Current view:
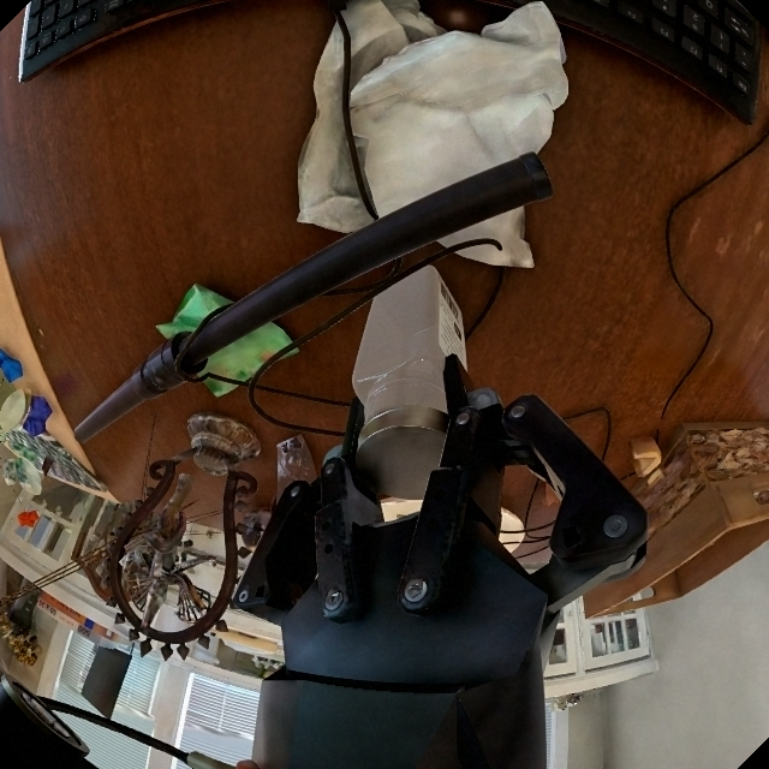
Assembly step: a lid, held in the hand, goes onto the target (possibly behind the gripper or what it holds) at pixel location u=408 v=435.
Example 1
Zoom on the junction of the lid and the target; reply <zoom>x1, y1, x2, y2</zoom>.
<zoom>320, 350, 490, 520</zoom>
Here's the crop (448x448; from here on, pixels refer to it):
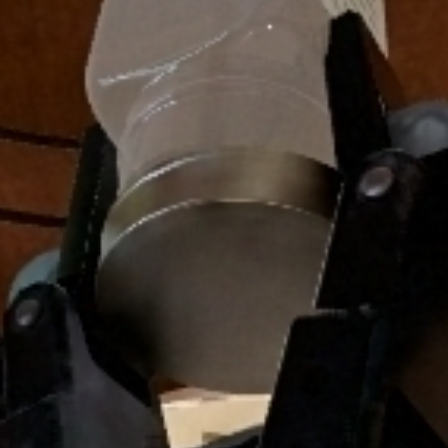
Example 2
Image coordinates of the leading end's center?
(247, 257)
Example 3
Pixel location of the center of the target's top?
(232, 225)
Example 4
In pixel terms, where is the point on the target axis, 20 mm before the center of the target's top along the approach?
(225, 334)
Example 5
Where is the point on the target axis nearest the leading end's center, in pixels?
(231, 245)
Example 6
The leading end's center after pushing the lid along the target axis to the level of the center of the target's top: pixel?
(248, 237)
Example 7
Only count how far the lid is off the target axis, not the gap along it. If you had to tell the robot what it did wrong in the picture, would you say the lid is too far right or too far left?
I'd say it's too far right.
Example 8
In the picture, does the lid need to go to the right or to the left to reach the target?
It needs to go to the left.
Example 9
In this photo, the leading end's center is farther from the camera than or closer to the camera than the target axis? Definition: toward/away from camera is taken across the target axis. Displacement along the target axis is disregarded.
farther
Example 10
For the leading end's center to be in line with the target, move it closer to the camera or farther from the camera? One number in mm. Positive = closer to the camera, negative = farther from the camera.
2.8
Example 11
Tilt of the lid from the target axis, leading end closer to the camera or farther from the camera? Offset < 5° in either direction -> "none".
farther
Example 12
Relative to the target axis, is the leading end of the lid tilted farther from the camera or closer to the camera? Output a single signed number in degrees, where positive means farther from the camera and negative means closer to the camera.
6.4
